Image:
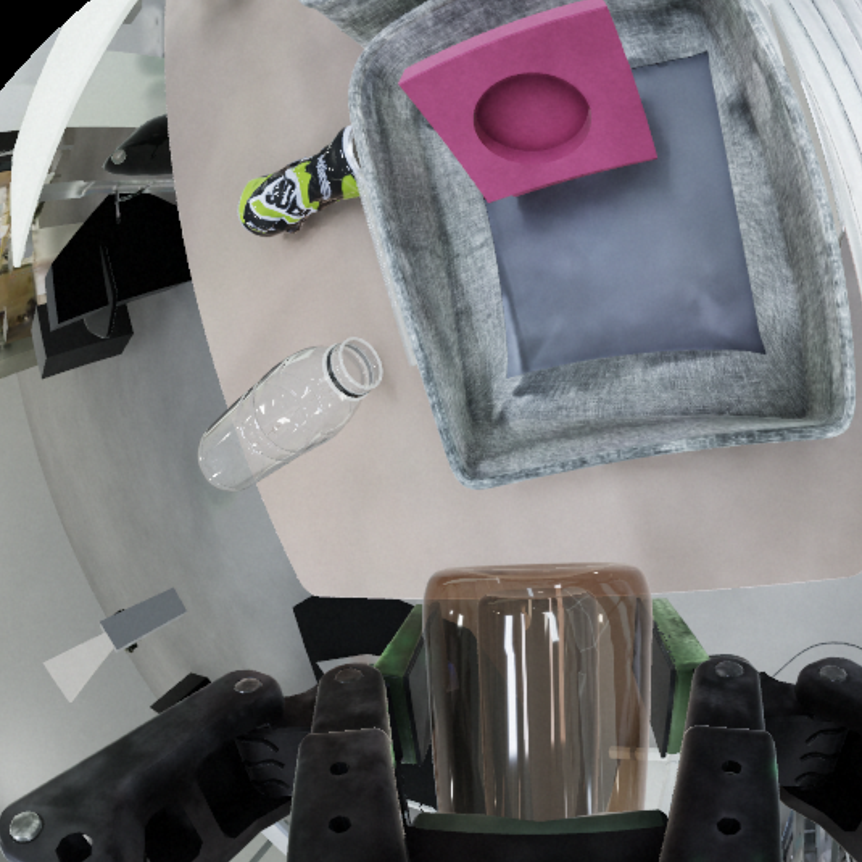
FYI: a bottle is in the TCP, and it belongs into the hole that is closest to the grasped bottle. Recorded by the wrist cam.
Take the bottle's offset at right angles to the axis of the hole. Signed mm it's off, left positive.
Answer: 3 mm
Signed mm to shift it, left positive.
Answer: -3 mm
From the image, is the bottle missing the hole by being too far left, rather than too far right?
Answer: Yes
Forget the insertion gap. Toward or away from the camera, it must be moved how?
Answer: Away from the camera
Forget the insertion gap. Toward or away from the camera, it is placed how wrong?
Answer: Too much toward the camera
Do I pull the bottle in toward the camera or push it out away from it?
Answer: Push it out away from the camera, 11 mm.
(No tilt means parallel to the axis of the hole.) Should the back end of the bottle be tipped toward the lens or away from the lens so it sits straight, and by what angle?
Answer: Toward the lens, 7°
